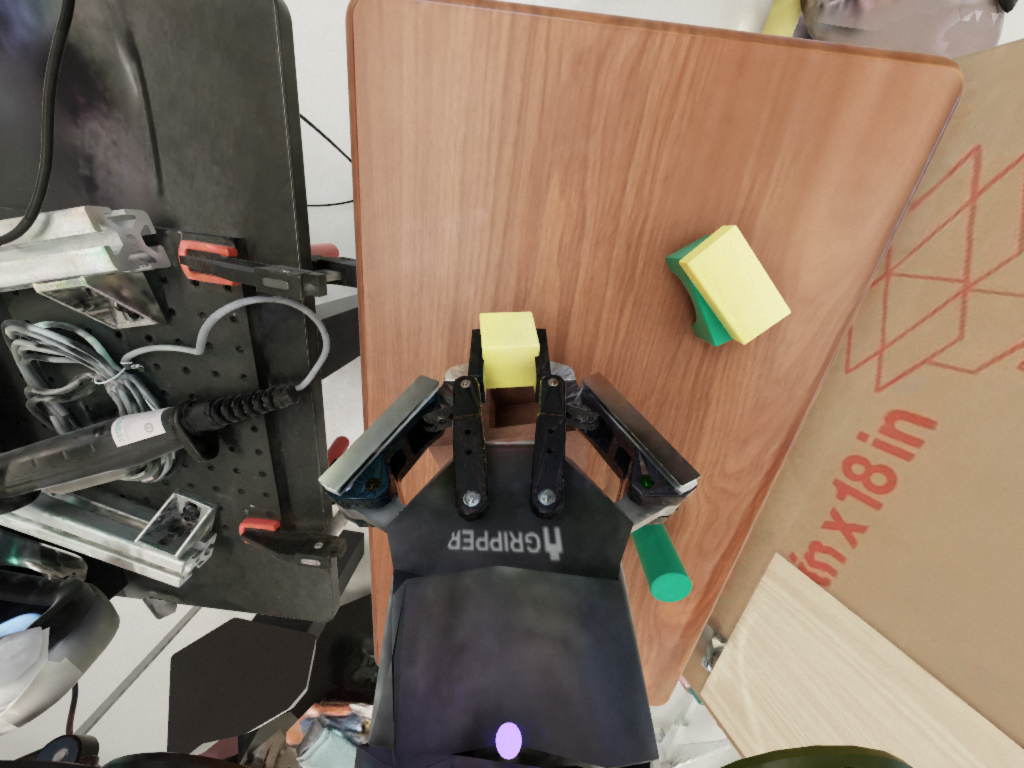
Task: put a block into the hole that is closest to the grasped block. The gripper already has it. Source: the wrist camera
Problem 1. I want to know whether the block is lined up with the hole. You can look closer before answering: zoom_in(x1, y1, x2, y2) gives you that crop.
zoom_in(390, 290, 560, 460)
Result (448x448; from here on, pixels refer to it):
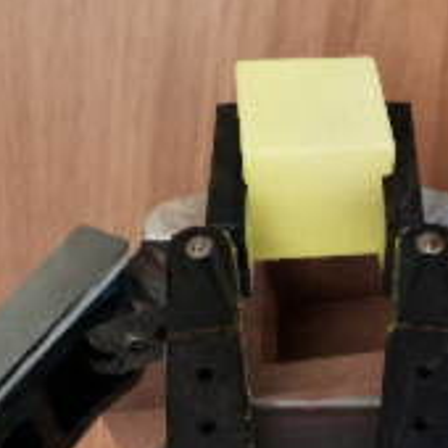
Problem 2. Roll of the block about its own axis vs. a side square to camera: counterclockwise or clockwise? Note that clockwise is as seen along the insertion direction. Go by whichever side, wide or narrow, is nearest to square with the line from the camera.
counterclockwise
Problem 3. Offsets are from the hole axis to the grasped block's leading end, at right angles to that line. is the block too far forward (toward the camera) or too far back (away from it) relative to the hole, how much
too far back, 7.0 mm
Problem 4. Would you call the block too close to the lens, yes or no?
No
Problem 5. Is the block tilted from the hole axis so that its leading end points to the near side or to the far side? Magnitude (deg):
4° to the far side
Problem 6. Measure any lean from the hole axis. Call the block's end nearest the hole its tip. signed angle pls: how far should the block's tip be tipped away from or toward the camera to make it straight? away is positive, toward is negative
-4°
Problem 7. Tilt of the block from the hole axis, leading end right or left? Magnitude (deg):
11° left
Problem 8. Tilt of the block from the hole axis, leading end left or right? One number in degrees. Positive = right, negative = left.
-11
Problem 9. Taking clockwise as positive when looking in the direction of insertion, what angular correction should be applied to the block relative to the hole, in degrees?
5°
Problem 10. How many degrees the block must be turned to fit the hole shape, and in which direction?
5° clockwise
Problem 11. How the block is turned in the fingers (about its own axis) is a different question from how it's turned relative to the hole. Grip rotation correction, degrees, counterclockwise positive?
-5°
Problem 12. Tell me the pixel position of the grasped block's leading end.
(311, 209)
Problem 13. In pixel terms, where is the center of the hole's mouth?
(329, 302)
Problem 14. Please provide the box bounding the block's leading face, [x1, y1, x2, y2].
[242, 161, 387, 262]
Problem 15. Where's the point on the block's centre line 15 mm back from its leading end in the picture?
(313, 156)
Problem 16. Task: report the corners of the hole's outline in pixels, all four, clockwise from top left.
(263, 261), (393, 244), (403, 348), (259, 366)
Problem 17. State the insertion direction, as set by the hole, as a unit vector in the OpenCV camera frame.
[0.17, 0.71, 0.68]
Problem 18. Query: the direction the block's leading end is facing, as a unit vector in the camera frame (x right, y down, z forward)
[-0.03, 0.69, 0.72]
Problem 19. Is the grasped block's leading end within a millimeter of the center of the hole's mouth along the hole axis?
no
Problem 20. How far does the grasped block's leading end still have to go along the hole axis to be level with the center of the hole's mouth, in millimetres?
22.4 mm
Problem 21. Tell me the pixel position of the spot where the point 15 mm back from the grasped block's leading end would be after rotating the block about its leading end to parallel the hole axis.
(298, 155)
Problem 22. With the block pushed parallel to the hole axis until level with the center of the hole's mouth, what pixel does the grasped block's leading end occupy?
(328, 280)
